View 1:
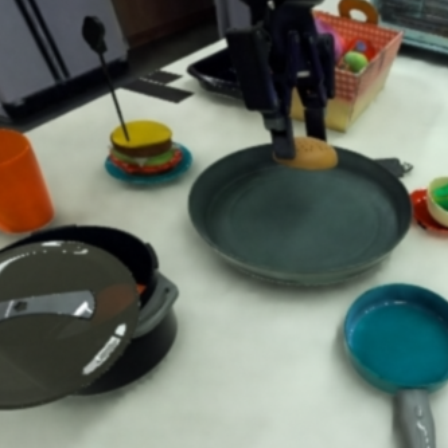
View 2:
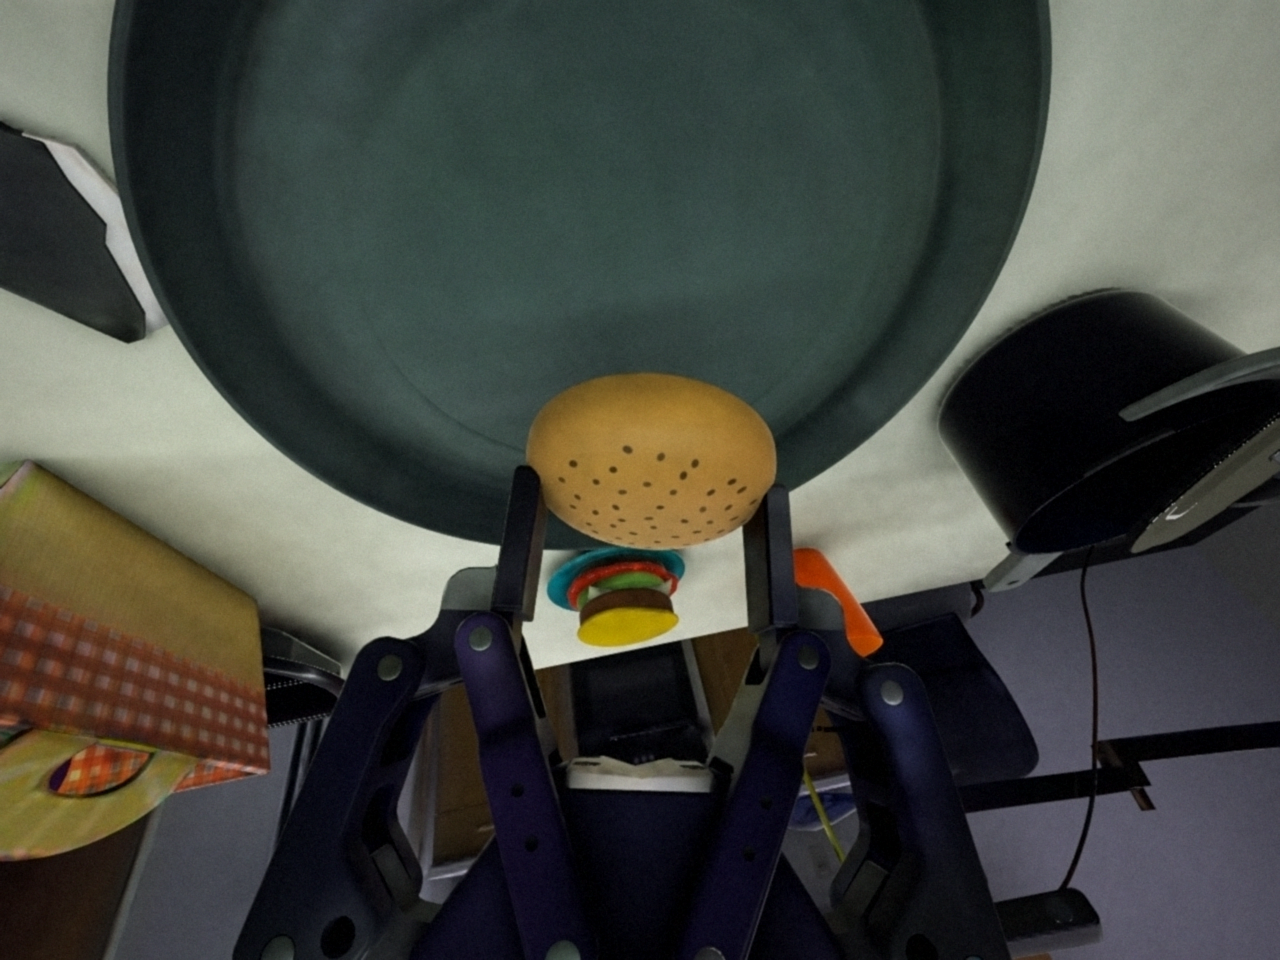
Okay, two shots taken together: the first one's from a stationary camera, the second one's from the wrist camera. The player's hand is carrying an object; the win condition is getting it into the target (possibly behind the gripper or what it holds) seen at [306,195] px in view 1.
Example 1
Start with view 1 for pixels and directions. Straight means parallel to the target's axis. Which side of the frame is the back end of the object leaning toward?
Right

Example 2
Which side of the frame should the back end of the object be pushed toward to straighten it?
Left

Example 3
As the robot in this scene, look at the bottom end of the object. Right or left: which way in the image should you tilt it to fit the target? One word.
right

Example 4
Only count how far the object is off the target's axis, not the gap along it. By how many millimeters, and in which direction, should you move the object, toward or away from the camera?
2.1 mm toward the camera

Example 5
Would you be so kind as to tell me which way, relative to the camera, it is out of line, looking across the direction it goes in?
Away from the camera

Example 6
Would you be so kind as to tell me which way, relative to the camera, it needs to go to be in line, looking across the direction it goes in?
Toward the camera

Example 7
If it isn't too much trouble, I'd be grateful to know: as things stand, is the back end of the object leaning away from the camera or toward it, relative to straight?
Away

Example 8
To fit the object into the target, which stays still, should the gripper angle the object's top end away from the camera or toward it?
Angle the top end 14.5 degrees toward the camera.

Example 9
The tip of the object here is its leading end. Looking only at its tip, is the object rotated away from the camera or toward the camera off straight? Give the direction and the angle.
Toward the camera, 14.5°
